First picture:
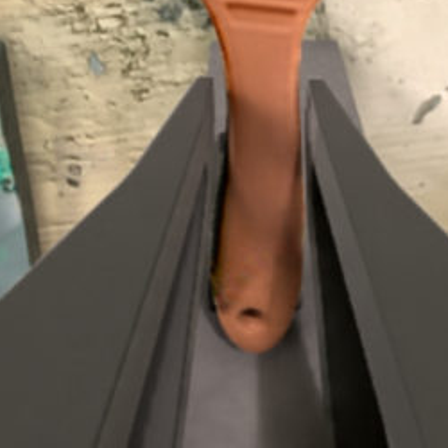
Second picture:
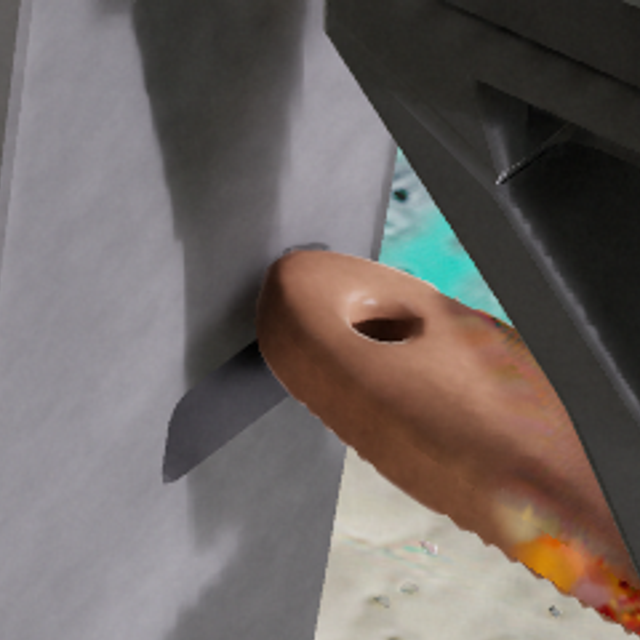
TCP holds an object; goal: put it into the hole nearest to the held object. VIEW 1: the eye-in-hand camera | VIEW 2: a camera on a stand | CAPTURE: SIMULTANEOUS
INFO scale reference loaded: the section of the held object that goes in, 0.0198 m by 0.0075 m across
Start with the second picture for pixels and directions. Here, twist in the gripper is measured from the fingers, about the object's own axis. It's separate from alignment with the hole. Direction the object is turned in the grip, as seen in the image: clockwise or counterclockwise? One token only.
clockwise
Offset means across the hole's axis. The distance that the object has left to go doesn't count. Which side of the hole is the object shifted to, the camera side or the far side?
The camera side, 9 mm.
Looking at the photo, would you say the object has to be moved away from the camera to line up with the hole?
Yes
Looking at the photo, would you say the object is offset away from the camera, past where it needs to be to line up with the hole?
No
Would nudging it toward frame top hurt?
Yes
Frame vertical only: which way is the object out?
Toward the top
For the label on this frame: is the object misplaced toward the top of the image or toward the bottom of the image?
Top
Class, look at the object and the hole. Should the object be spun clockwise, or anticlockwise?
anticlockwise
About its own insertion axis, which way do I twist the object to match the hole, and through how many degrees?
Counterclockwise, through 8 degrees.
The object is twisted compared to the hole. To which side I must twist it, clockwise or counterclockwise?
Counterclockwise
